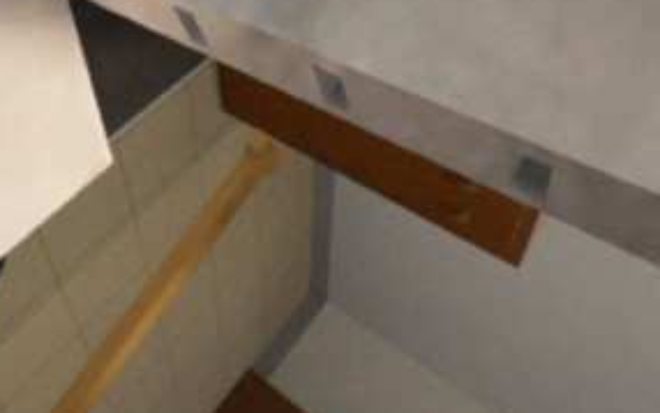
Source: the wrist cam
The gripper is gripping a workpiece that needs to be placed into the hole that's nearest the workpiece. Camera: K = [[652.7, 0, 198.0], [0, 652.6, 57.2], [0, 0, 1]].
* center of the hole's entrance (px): (331, 89)
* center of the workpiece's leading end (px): (271, 144)
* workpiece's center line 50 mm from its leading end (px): (87, 390)
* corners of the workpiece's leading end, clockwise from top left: (257, 128), (270, 136), (284, 159), (271, 151)
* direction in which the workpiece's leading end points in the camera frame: [0.61, -0.75, 0.24]
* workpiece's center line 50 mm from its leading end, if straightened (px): (90, 398)
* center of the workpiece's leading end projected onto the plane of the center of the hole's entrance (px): (317, 78)
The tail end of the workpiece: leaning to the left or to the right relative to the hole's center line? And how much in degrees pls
left, 1°
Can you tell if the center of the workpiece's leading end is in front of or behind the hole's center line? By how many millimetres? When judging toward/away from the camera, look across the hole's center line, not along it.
in front, 0.6 mm
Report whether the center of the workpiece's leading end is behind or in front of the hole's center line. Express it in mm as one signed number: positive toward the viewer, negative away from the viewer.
0.6
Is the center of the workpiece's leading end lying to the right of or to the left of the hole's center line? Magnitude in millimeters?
left, 3.2 mm
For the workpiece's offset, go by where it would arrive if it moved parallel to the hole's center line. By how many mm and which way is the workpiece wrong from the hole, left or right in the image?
3.2 mm left
